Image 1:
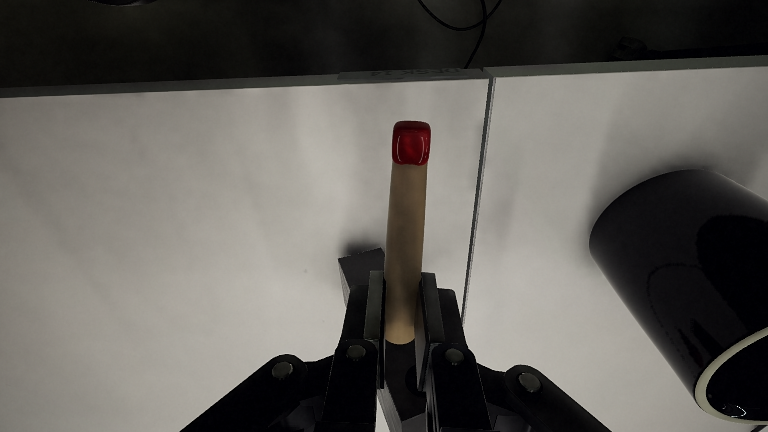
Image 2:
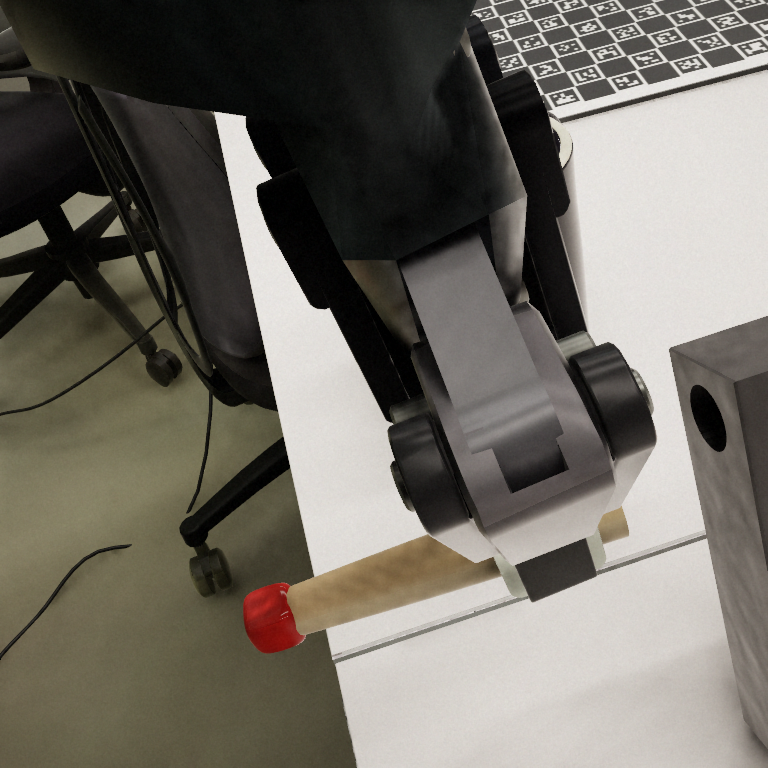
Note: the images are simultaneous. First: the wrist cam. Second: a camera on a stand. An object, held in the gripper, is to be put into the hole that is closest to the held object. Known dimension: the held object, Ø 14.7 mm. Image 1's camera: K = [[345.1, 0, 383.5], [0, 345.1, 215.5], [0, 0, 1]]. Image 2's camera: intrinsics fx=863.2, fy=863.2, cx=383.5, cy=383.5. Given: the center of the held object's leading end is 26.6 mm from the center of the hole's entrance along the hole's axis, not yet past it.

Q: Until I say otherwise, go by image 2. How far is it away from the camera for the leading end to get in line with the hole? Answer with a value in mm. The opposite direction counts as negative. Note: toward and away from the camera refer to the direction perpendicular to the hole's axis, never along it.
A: 2.3

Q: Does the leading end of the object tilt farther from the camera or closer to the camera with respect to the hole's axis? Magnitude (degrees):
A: 6.2° closer

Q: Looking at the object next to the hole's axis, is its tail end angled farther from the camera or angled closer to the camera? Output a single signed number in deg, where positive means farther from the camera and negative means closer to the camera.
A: 6.2
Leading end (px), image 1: [398, 329]
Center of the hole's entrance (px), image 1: [422, 379]
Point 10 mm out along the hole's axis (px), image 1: [423, 366]
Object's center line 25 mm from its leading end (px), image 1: [402, 282]
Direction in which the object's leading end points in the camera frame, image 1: [-0.03, 0.88, 0.48]
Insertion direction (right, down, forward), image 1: [0.04, 0.83, 0.55]
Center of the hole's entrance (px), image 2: [707, 418]
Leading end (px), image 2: [615, 503]
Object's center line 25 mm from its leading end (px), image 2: [505, 540]
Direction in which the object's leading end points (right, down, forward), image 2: [0.94, -0.33, -0.07]
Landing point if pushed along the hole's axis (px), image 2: [731, 465]
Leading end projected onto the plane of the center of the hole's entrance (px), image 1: [399, 368]
